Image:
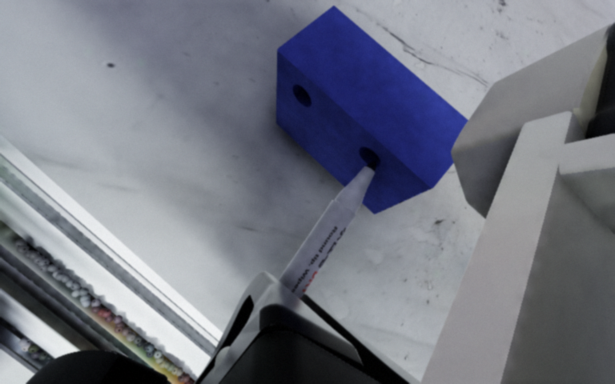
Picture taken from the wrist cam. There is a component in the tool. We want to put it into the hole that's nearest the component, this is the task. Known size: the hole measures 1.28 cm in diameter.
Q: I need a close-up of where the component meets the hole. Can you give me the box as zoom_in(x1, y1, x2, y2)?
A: zoom_in(310, 120, 430, 240)
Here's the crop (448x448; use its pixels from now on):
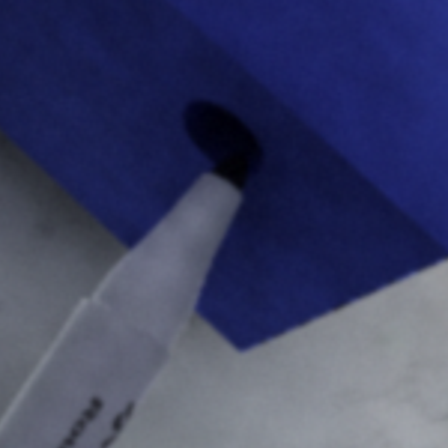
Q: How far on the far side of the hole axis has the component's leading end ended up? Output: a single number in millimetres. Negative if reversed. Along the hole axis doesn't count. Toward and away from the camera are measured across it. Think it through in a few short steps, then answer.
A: Leading end at [244, 154], hole at [222, 139]
Gap along the axis ≈ 0.0 mm
Pushed straight in, it lands at [244, 154]
Its miss has a component of 3.5 px towards the camera
Scale that way ≈ 3.94 px/mm
Offset = 3.5 / 3.94 = 0.9 mm
Final answer: -0.9
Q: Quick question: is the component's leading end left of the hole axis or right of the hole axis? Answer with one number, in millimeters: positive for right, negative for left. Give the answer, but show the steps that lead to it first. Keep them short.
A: Leading end at [244, 154], hole at [222, 139]
Gap along the axis ≈ 0.0 mm
Pushed straight in, it lands at [244, 154]
Its miss has a component of 26.4 px right
Scale that way ≈ 7.79 px/mm
Offset = 26.4 / 7.79 = 3.4 mm
Final answer: 3.4
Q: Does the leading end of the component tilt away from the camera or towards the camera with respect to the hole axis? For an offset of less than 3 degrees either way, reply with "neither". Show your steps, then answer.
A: If it were straight, the component would be seen about 60° from end-on
It's seen about 71° from end-on
Its tail end leans 71 - 60 = 11° away from the camera, so its leading end points towards the camera
Final answer: Towards
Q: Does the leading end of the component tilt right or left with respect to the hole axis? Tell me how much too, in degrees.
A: 9 degrees left
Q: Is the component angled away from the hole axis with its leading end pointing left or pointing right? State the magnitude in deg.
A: 9 degrees left
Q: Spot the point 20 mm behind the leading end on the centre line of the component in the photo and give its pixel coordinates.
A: [158, 281]
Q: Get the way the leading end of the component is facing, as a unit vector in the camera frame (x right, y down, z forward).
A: [0.57, -0.82, 0.10]
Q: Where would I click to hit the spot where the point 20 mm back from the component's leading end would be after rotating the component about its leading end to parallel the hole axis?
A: [144, 260]
